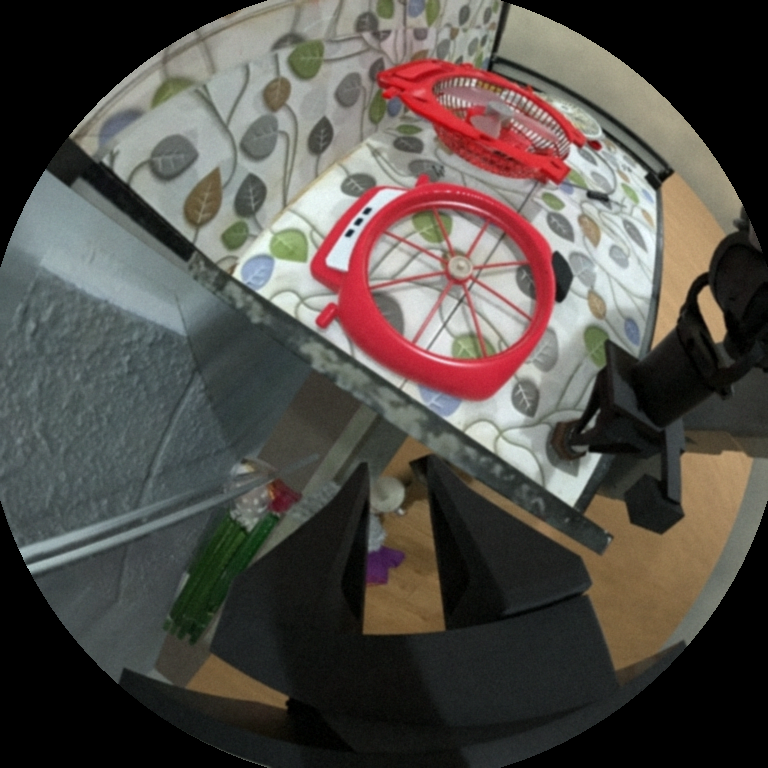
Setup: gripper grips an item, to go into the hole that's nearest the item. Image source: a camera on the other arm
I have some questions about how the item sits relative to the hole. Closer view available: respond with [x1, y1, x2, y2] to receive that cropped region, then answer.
[520, 400, 620, 500]
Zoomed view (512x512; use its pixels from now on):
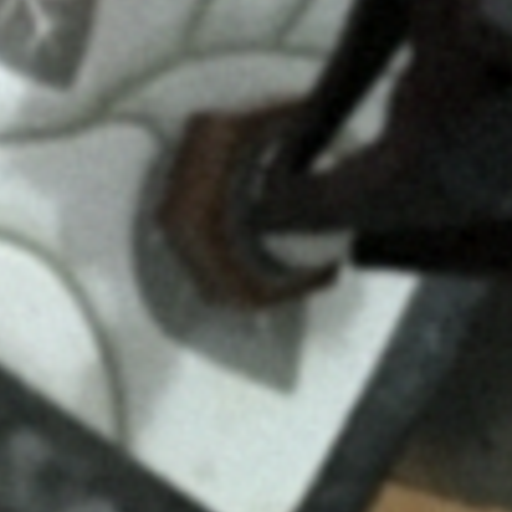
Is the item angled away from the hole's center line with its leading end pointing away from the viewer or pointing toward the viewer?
away
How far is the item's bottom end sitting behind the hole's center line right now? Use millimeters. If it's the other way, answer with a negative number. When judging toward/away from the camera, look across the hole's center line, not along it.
2.1
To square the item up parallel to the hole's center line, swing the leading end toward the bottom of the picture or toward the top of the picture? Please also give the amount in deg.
down, 5 degrees
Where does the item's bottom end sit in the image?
x=310, y=191
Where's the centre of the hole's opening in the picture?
x=289, y=203
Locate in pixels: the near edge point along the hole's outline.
x=234, y=196
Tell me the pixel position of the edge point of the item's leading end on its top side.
x=323, y=119
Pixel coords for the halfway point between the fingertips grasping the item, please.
x=309, y=221
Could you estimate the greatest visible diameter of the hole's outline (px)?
151 px
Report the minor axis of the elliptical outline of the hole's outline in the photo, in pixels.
107 px
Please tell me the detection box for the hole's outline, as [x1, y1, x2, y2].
[233, 128, 342, 277]
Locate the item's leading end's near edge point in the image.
x=253, y=183
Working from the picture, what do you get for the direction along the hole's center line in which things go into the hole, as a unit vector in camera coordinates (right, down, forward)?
[0.03, 0.10, 0.99]
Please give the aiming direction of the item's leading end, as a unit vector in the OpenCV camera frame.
[0.16, 0.04, 0.99]
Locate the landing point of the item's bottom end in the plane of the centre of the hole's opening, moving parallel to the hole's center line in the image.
x=298, y=190
